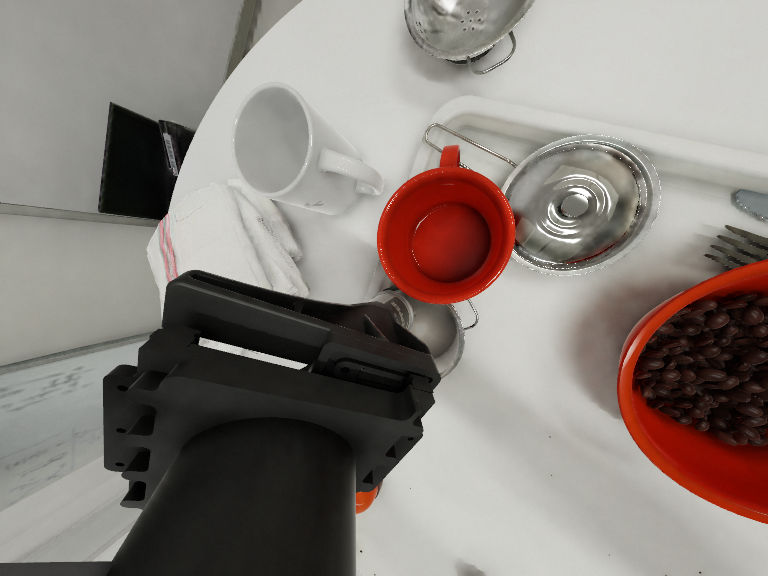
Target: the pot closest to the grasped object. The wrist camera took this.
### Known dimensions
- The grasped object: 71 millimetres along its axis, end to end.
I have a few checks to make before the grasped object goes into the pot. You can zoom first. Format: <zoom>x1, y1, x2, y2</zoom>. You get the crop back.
<zoom>280, 160, 520, 400</zoom>
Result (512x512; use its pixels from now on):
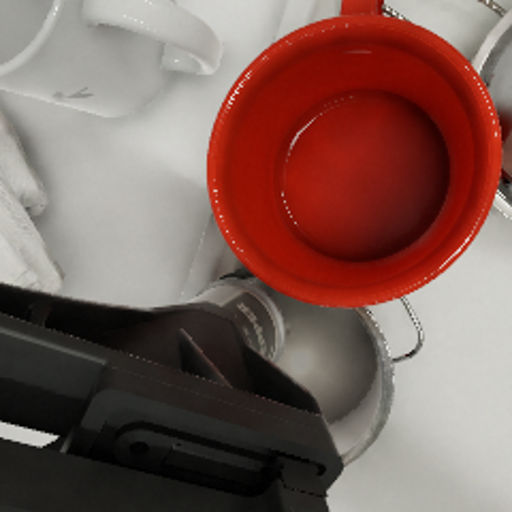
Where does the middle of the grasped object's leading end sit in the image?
(236, 329)
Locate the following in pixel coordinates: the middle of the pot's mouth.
(276, 373)
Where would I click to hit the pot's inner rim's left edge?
(182, 362)
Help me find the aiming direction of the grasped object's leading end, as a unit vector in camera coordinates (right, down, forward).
[0.42, -0.18, 0.89]
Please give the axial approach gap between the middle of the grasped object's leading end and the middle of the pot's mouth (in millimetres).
5
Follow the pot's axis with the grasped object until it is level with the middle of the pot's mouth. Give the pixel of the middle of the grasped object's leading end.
(239, 326)
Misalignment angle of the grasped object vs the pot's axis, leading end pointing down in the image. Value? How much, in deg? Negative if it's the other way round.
-2.4
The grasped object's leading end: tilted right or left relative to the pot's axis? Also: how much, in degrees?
5.1 degrees right
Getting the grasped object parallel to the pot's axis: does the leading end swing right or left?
left
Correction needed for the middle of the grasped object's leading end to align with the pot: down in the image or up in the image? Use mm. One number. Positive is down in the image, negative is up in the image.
20
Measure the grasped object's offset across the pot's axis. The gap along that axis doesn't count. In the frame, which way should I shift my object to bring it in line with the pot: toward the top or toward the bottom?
bottom
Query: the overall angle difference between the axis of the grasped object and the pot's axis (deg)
5.6
